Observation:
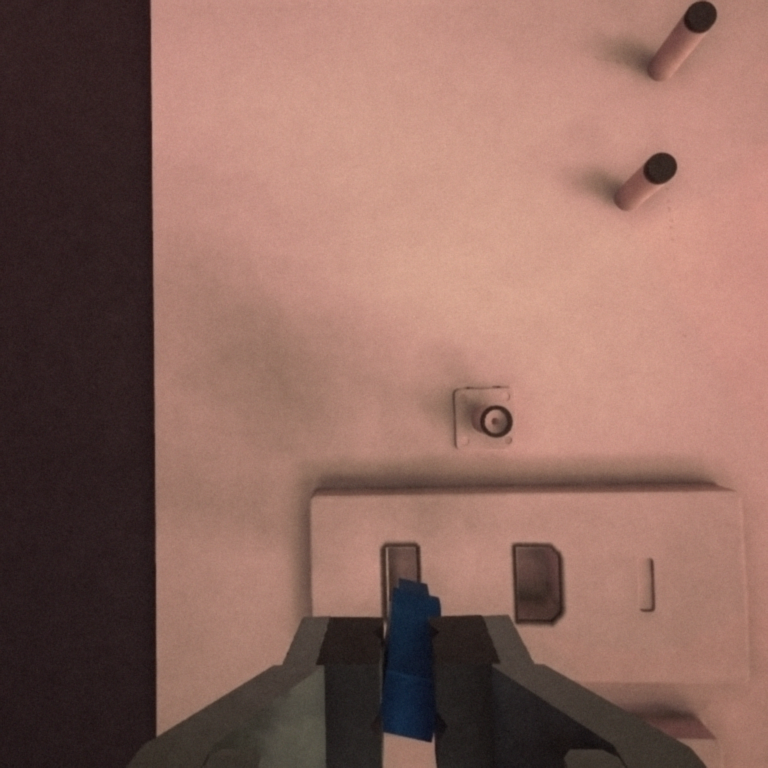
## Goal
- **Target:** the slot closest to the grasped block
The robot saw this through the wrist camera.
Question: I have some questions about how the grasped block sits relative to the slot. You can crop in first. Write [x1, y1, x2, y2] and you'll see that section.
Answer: [250, 448, 570, 768]
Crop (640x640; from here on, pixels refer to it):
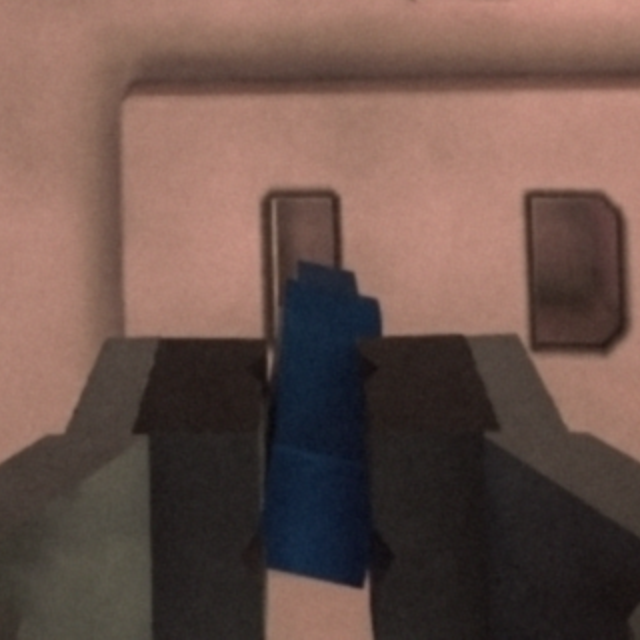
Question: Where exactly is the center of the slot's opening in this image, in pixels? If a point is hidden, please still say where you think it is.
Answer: [303, 271]
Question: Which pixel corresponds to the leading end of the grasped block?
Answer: [312, 347]
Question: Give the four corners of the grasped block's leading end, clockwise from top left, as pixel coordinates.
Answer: [297, 260], [355, 270], [328, 436], [269, 425]
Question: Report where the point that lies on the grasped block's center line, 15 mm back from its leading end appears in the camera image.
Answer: [316, 431]
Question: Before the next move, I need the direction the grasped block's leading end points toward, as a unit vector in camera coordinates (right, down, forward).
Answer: [0.03, 0.04, 1.00]
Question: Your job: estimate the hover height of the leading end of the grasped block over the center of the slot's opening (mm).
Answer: 26
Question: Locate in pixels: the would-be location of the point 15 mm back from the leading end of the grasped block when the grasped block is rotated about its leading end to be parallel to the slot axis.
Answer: [312, 433]
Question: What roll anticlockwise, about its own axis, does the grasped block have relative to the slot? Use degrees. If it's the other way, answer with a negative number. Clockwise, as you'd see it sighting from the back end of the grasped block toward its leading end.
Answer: -11
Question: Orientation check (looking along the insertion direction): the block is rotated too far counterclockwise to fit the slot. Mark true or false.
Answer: False
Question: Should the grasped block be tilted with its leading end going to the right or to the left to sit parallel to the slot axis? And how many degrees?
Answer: 1° right
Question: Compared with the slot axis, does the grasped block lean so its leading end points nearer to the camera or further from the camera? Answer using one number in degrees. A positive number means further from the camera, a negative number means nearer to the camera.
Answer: 1
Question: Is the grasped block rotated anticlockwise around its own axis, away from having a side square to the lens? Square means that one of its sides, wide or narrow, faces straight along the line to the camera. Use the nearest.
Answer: No
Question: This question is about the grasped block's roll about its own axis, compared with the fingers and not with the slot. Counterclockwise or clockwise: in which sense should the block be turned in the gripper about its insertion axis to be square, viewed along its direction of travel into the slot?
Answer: Counterclockwise
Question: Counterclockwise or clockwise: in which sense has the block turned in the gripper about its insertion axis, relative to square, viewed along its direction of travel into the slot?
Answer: Clockwise
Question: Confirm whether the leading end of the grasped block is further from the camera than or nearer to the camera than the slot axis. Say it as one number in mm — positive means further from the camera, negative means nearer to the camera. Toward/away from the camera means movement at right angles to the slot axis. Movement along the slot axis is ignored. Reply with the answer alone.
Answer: -3
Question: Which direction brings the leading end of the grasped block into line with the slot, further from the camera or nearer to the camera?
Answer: Further
